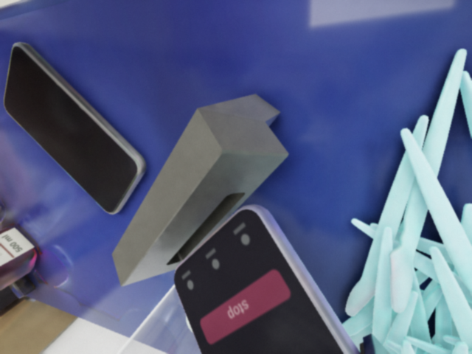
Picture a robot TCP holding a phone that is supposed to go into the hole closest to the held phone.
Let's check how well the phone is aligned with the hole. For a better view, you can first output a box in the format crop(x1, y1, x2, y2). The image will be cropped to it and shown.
crop(60, 64, 350, 354)
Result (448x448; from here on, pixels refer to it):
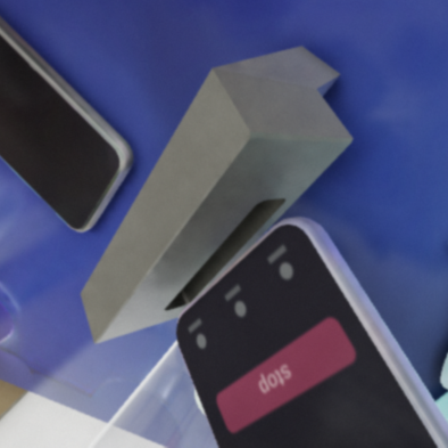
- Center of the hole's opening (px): [218, 261]
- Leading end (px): [231, 268]
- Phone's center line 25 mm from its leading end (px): [264, 333]
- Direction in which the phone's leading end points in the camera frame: [-0.48, -0.77, 0.43]
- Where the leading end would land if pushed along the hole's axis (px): [221, 248]
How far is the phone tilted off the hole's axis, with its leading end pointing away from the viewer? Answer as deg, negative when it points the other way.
0
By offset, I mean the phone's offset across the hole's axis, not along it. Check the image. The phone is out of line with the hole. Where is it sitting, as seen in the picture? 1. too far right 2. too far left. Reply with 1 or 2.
1
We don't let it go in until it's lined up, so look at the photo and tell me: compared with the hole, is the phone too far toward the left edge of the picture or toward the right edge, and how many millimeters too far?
Toward the right edge, 3 mm
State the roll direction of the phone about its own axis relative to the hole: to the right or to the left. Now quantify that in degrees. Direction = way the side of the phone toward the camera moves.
8 deg right
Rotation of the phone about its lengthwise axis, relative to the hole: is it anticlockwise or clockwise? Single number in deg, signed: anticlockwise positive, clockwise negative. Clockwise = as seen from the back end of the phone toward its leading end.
-8
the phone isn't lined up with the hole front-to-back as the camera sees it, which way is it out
forward, toward the camera
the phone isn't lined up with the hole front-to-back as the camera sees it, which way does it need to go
back, away from the camera
